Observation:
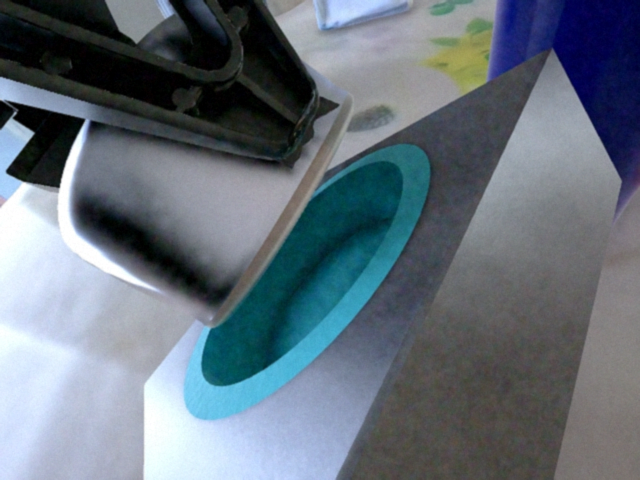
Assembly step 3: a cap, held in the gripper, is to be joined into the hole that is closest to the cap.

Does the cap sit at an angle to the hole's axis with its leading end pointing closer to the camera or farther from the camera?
Closer
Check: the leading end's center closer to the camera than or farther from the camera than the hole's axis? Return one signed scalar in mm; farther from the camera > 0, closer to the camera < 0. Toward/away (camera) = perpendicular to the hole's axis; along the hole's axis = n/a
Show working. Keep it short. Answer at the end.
Leading end at x=283, y=213, hole at x=292, y=256
Gap along the axis ≈ 9.5 mm
Pushed straight in, it lands at x=306, y=235
Its miss has a component of 3.6 px farther from the camera
Scale that way ≈ 1.02 px/mm
Offset = 3.6 / 1.02 = 3.5 mm
Final answer: 3.5
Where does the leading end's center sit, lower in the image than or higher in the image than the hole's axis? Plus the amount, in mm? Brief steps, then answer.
Leading end at x=283, y=213, hole at x=292, y=256
Gap along the axis ≈ 9.5 mm
Pushed straight in, it lands at x=306, y=235
Its miss has a component of 25.1 px up in the image
Scale that way ≈ 3.5 px/mm
Offset = 25.1 / 3.5 = 7.2 mm
Final answer: 7.2 mm higher
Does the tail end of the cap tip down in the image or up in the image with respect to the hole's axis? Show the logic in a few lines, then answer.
Leading end at x=283, y=213
30 mm back along its center line: x=183, y=152
If it were straight, that would be at x=195, y=132
The difference has a component of 23.2 px down in the image
At about 3.93 px/mm, that's 23.2 / 3.93 = 5.9 mm
Its tail end leans asin(5.9 / 30) = 11° that way, so its leading end points up in the image
Final answer: Down
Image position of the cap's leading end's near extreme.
x=298, y=222
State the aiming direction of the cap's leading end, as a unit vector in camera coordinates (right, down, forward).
[0.83, 0.50, 0.23]
